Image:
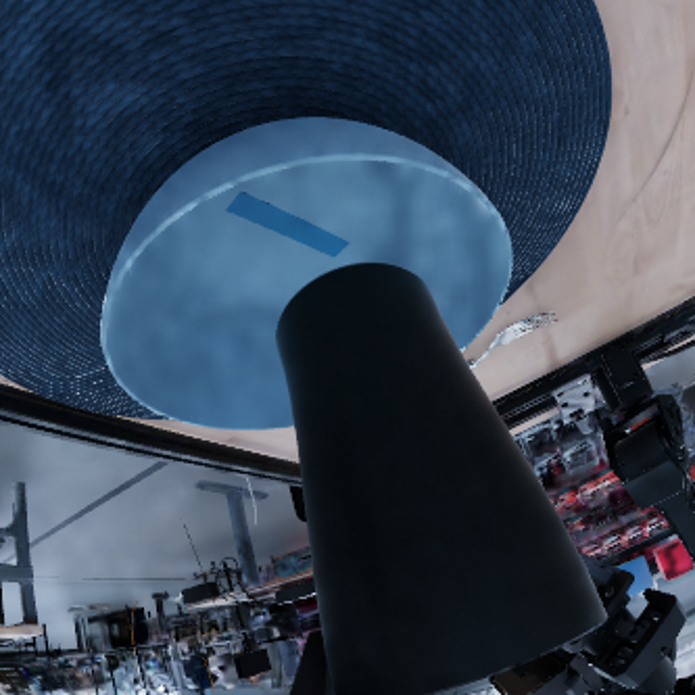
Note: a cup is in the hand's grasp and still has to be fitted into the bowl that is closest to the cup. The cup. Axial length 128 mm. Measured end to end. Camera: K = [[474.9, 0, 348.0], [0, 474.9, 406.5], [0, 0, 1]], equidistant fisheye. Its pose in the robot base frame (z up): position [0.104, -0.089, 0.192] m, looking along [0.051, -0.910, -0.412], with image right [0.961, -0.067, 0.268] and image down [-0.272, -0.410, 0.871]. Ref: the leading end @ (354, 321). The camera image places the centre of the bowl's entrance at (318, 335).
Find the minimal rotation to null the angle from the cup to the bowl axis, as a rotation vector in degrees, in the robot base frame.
[7, 0, 0]
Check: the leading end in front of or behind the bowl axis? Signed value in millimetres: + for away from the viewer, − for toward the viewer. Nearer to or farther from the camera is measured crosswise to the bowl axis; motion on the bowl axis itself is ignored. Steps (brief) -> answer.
Leading end at (354, 321), bowl at (318, 335)
Gap along the axis ≈ 4.6 mm
Pushed straight in, it lands at (351, 311)
Its miss has a component of 12.3 px toward the viewer
Scale that way ≈ 1.42 px/mm
Offset = 12.3 / 1.42 = 8.7 mm
Answer: -8.7
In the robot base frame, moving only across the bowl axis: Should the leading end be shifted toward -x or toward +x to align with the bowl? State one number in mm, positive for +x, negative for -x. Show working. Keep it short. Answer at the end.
Move to the right ≈ -15.1 mm, along [1.00, 0.08, 0.00]
Move away from the viewer ≈ 8.6 mm, along [0.08, -1.00, 0.00]
x: -15.1 × 1.0 + 8.6 × 0.08 = -14.4 mm
Answer: -14.4
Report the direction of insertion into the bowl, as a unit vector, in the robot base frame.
[0.00, 0.00, -1.00]
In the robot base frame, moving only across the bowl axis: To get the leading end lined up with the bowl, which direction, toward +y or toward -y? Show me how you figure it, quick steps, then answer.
Move to the right ≈ -15.1 mm, along [1.00, 0.08, 0.00]
Move away from the viewer ≈ 8.6 mm, along [0.08, -1.00, 0.00]
y: -15.1 × 0.08 + 8.6 × -1.0 = -9.8 mm
Answer: -y
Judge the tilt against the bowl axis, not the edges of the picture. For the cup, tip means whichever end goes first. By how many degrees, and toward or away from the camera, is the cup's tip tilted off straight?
7 degrees, away from the camera.
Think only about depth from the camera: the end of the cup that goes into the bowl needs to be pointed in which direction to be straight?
Toward the camera
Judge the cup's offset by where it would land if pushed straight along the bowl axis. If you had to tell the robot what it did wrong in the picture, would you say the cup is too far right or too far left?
I'd say it's too far right.
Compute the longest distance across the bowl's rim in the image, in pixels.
412
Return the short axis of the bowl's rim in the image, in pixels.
250
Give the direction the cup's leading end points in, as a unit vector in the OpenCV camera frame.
[-0.25, -0.81, 0.52]
